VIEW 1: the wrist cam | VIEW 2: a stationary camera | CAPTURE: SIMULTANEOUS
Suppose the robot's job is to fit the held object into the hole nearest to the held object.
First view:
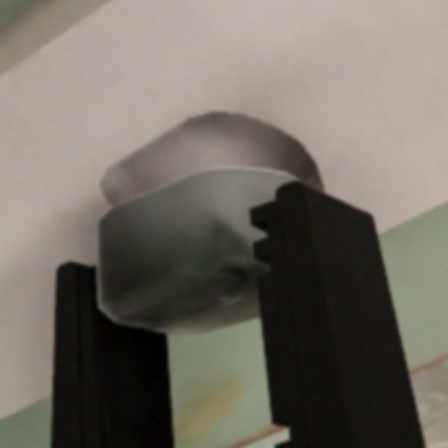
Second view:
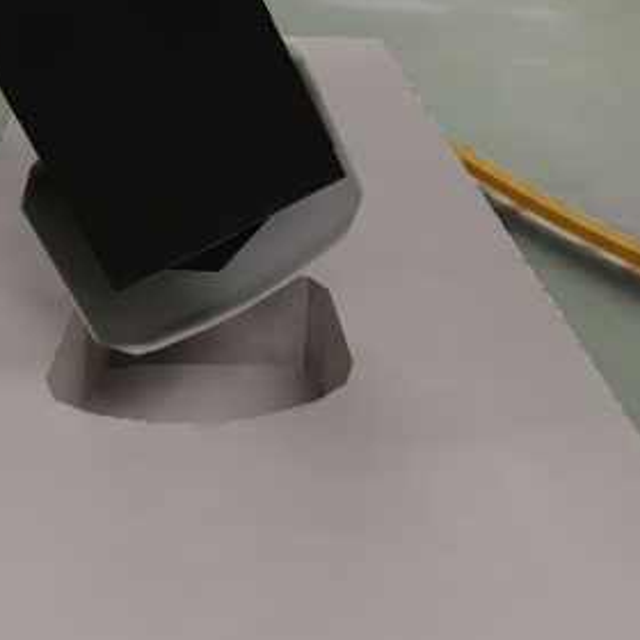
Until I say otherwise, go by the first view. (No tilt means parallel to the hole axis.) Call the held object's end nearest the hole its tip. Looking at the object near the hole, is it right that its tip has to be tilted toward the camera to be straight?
No

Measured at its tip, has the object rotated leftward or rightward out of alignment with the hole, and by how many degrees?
Leftward, 11°

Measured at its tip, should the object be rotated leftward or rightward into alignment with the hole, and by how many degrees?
Rightward, 11°

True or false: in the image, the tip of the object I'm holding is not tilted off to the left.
False

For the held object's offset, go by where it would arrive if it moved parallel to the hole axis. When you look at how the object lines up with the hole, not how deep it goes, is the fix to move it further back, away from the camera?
Yes

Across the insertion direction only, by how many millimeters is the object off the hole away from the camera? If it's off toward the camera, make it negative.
-3.6 mm
